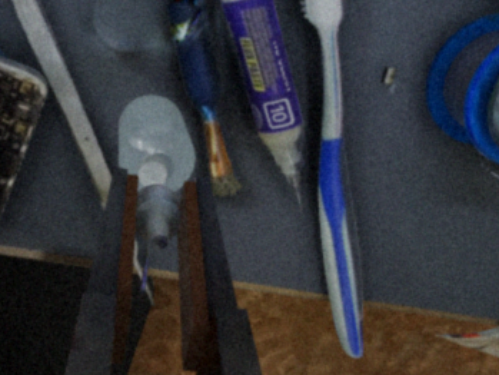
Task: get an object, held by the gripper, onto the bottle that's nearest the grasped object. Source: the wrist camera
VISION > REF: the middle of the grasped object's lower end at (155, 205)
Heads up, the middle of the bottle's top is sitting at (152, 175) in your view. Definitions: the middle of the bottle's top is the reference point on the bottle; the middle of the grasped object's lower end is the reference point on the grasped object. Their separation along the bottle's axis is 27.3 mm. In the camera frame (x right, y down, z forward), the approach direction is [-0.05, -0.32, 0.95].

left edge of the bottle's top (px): (137, 176)
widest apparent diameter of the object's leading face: 46 px
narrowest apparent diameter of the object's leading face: 41 px
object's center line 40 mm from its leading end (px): (163, 293)
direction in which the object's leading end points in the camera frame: [-0.03, -0.31, 0.95]
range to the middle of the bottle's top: 17.5 cm
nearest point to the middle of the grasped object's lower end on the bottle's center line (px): (157, 215)
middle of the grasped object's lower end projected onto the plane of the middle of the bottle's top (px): (151, 166)

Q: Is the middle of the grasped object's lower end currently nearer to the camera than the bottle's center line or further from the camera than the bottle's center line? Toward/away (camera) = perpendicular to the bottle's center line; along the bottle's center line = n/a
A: nearer

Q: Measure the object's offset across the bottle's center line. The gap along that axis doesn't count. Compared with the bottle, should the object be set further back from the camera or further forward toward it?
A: Further back

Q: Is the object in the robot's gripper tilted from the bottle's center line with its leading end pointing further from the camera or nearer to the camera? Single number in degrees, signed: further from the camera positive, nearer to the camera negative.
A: 1

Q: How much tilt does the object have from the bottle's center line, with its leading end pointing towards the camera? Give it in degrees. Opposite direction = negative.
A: -1

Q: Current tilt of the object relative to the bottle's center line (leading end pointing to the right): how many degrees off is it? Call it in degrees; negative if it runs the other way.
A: 1
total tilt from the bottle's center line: 1°
